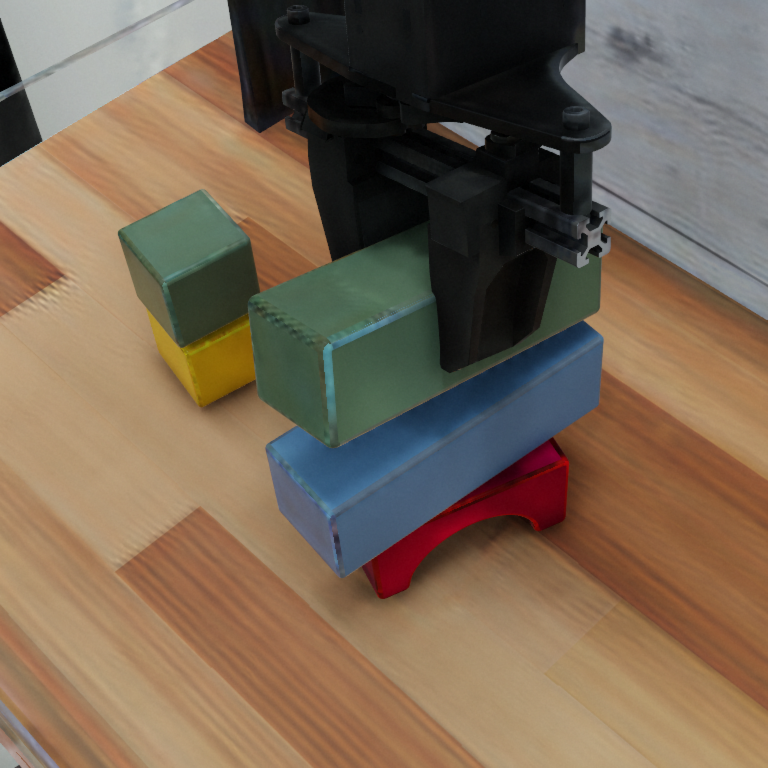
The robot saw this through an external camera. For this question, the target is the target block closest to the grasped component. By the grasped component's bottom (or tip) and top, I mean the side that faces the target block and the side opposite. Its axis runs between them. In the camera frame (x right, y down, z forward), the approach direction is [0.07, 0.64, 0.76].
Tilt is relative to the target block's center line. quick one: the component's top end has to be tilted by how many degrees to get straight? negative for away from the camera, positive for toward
+16°
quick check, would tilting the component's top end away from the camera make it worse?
yes
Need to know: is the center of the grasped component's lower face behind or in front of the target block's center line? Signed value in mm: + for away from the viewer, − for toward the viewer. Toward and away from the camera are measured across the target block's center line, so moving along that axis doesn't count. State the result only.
-0.4
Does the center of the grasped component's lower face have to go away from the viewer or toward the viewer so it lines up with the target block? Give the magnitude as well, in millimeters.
0.4 mm away
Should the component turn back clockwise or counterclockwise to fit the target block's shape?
clockwise
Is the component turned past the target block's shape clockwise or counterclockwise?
counterclockwise
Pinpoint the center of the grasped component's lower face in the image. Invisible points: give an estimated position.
(435, 355)
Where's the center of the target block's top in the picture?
(436, 389)
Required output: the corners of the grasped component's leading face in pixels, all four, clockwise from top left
(255, 400), (521, 273), (602, 313), (331, 454)
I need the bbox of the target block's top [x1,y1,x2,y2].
[261, 274, 604, 520]
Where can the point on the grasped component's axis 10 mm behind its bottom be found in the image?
(433, 321)
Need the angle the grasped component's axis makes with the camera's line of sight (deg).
58
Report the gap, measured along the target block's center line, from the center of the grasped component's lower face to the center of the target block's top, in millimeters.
13.5
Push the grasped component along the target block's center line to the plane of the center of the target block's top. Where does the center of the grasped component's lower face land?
(437, 390)
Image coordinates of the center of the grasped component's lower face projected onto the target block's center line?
(434, 354)
